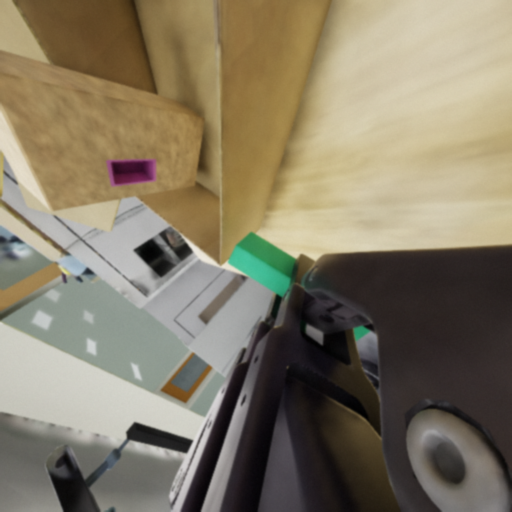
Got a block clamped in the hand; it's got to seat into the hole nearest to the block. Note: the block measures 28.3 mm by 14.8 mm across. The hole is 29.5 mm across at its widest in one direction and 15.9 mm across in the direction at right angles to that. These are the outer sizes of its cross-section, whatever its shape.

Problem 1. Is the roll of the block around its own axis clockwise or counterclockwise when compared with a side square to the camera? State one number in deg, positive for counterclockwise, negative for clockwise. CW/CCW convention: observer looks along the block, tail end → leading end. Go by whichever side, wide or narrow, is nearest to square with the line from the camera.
29.1
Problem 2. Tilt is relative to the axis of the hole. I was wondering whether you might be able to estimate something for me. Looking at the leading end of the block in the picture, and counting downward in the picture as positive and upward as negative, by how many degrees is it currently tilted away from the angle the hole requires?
+5.9°
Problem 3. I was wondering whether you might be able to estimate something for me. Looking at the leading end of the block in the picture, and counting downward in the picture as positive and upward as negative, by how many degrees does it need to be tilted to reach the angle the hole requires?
-5.9°
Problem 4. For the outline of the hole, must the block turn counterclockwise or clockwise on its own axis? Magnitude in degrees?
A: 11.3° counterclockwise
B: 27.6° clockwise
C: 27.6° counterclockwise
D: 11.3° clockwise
A
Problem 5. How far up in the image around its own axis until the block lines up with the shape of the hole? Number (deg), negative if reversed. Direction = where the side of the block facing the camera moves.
-11.3
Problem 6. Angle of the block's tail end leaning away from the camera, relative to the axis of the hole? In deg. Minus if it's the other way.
6.9
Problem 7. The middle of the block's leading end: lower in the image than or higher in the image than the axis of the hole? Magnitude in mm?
4 mm higher
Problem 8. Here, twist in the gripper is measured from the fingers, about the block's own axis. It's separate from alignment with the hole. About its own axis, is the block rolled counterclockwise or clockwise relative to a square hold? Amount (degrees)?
2.6° clockwise
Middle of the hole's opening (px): (134, 172)
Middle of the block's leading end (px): (239, 245)
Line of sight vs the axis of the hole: 39.8°
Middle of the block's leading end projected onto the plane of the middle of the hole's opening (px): (138, 168)
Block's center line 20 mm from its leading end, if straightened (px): (263, 264)
